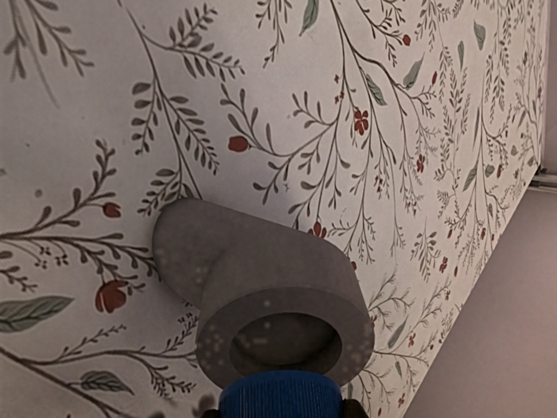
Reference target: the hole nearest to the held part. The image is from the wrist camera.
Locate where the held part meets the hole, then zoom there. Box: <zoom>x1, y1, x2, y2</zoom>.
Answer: <zoom>140, 158, 400, 418</zoom>
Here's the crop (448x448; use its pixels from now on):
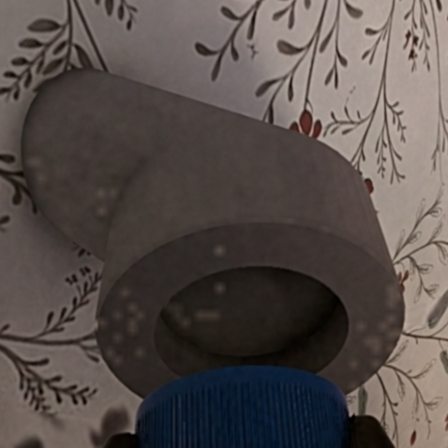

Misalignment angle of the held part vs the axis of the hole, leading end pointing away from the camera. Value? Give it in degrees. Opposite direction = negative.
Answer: -10

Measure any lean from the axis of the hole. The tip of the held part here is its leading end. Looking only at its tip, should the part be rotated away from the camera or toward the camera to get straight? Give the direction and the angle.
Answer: Away from the camera, 10°
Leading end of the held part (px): (241, 414)
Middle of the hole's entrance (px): (251, 334)
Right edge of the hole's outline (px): (348, 327)
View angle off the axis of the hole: 53°
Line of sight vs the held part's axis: 68°
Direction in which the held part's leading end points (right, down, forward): [-0.06, -0.66, 0.75]
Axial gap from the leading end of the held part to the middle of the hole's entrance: 15 mm
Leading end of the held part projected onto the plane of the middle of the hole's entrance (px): (236, 327)
